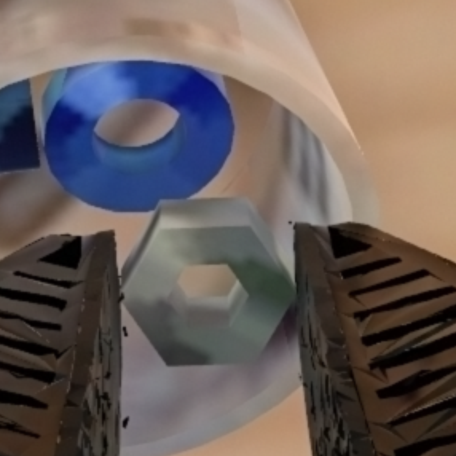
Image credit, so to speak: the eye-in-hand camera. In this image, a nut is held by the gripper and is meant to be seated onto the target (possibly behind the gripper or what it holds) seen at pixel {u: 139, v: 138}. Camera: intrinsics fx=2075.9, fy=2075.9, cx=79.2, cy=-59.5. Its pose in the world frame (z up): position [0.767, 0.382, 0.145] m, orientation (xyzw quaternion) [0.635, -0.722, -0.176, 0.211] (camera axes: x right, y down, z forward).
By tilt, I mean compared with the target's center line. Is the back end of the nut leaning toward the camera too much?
Yes

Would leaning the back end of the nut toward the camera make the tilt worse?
Yes

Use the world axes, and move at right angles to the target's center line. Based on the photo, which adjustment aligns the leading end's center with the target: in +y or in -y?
+y

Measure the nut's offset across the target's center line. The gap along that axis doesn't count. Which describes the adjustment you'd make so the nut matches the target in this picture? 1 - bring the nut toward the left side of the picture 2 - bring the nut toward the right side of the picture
1

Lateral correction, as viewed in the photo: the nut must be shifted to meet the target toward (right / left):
Left

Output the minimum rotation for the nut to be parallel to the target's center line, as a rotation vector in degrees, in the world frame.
[5, -14, 0]

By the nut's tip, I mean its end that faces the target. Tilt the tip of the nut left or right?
Left

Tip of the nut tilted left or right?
Right

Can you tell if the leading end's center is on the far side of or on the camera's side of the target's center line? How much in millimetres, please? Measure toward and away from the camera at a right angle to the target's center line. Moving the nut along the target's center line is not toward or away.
0 mm

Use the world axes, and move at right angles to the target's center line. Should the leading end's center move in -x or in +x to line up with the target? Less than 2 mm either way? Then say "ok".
ok

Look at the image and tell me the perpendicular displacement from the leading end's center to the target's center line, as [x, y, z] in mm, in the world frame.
[-0.3, 3.4, 0.0]

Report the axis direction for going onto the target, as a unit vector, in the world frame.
[0.00, 0.00, -1.00]
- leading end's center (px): (206, 266)
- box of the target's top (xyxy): [43, 59, 234, 213]
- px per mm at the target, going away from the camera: 9.6
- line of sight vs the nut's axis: 26.7°
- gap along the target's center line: 17 mm
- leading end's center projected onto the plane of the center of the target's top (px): (179, 130)
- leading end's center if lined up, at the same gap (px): (162, 274)
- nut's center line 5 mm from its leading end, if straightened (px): (215, 310)
